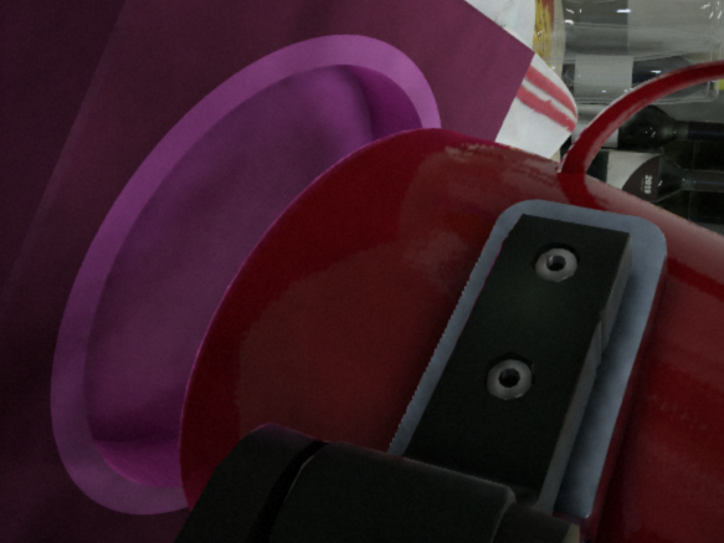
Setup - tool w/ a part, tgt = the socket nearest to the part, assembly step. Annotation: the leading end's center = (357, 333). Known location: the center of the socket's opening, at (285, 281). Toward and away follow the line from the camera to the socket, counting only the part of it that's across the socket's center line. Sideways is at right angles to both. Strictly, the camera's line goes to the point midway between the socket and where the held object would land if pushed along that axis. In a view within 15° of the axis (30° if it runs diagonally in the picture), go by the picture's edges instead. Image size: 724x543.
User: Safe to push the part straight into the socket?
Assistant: Not yet. Swing the part's tail end 4° away from the viewer, pivoting on its leading end. Move the part 1 mm toward the top of the picture and 2 mm toward the viewer. Then push it straight in.
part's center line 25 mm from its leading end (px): (469, 403)
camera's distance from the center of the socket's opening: 16.4 cm
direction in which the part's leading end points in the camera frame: [-0.79, -0.37, 0.48]
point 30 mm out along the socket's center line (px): (413, 362)
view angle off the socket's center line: 57°
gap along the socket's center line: 17 mm
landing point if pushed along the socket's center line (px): (287, 289)
